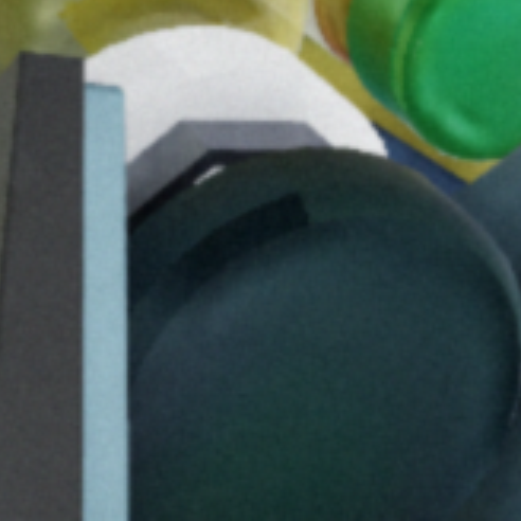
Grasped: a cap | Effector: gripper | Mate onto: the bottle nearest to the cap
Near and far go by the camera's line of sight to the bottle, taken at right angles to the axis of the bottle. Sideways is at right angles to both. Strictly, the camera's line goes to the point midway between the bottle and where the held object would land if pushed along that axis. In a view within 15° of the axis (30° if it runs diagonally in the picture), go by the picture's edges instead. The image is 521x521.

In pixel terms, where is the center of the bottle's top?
(242, 305)

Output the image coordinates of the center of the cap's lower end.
(280, 353)

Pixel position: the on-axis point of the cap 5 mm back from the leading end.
(305, 386)

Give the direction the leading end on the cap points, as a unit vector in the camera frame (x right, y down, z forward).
[-0.36, -0.30, 0.88]

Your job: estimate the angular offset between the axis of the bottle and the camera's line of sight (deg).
38°

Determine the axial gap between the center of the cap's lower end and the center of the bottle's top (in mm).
6.8 mm

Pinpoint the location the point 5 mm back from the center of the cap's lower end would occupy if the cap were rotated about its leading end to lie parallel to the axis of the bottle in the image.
(310, 390)

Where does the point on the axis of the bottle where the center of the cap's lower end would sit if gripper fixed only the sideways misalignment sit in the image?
(280, 351)

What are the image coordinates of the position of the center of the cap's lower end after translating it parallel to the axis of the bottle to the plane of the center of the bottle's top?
(241, 307)

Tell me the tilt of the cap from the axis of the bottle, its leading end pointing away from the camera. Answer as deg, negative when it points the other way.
+6

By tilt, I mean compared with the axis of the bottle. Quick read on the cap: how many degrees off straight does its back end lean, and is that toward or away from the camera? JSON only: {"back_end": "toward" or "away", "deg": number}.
{"back_end": "toward", "deg": 6}

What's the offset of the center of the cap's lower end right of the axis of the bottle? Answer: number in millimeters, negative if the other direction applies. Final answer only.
-0.1

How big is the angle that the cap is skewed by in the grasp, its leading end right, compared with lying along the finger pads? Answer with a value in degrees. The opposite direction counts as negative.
0
